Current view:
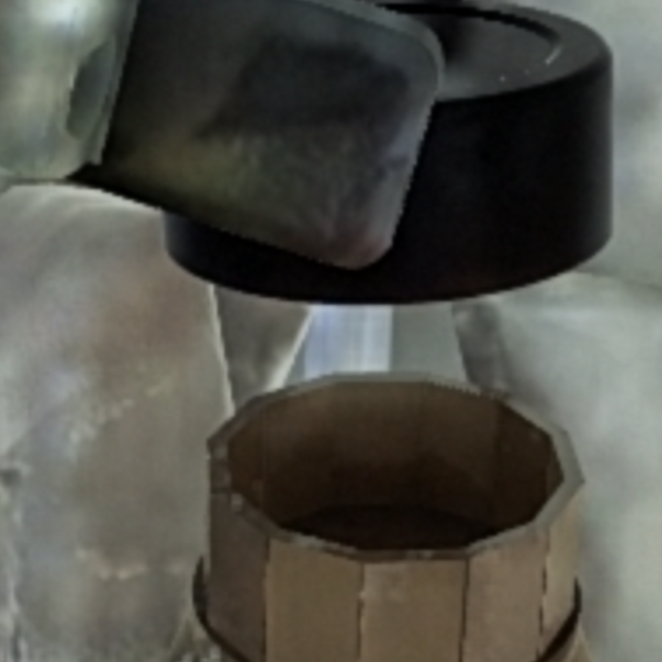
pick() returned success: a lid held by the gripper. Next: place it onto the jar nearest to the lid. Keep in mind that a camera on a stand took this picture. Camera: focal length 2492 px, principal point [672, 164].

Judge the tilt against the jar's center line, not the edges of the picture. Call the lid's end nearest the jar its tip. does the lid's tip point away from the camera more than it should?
no

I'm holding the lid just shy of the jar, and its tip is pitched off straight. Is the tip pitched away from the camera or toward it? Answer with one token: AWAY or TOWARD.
TOWARD

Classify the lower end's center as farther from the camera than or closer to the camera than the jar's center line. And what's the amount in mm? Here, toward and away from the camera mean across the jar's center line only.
0.5 mm closer

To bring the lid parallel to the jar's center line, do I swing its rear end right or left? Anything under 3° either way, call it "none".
right

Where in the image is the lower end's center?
[390, 229]

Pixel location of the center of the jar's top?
[396, 458]

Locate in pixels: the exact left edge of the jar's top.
[203, 449]

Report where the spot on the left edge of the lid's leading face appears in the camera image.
[161, 235]

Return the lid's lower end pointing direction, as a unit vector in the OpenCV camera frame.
[0.00, 0.96, 0.29]

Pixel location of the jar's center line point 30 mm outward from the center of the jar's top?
[412, 195]

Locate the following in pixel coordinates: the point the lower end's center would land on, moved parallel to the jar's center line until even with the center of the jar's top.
[376, 460]

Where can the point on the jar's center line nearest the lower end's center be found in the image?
[410, 228]
